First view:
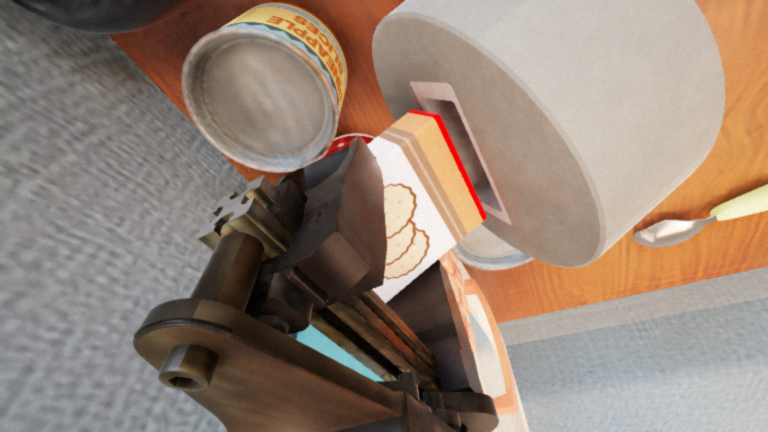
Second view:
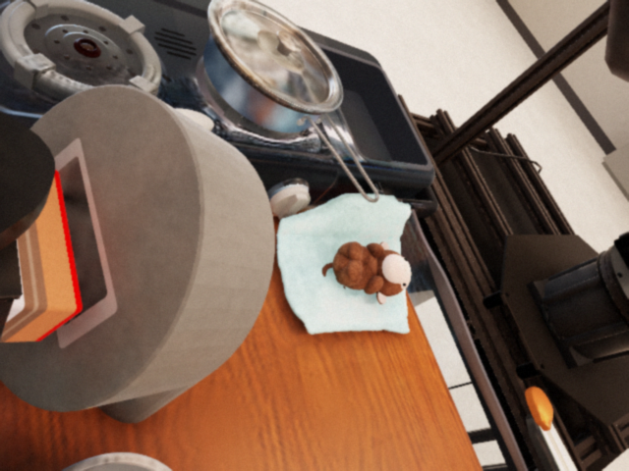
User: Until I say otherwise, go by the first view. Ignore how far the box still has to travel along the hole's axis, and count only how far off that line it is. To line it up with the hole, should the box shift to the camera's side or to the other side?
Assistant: the camera's side

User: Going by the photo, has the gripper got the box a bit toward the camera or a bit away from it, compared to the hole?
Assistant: A bit away from the camera, 5.8 mm.

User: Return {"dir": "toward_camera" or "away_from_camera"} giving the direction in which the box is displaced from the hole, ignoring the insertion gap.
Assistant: {"dir": "away_from_camera"}
